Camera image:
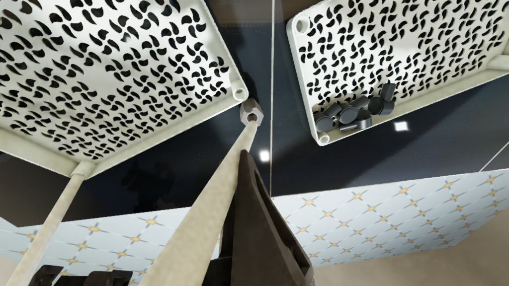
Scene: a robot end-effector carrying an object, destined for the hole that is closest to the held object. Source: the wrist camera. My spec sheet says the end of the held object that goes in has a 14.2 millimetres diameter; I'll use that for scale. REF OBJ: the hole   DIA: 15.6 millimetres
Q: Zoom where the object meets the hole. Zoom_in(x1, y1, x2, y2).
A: zoom_in(190, 80, 290, 180)
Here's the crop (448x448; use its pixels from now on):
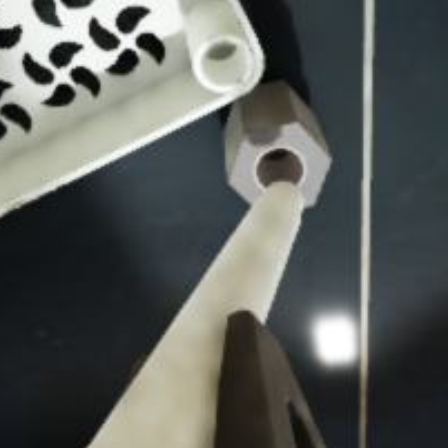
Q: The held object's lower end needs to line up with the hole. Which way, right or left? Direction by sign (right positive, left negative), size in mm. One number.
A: 1.0
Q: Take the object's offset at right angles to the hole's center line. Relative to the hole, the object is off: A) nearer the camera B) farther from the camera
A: B
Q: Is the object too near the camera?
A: No
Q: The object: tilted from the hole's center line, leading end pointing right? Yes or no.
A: Yes
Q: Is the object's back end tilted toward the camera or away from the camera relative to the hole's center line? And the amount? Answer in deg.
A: Toward, 14°
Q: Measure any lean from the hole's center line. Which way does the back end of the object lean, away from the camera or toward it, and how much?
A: Toward the camera, 14 degrees.
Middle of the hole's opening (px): (279, 170)
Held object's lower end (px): (283, 200)
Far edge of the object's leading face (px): (287, 220)
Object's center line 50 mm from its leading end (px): (258, 251)
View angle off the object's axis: 16°
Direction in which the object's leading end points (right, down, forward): [0.11, -0.35, 0.93]
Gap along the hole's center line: 18.3 mm
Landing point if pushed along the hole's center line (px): (278, 176)
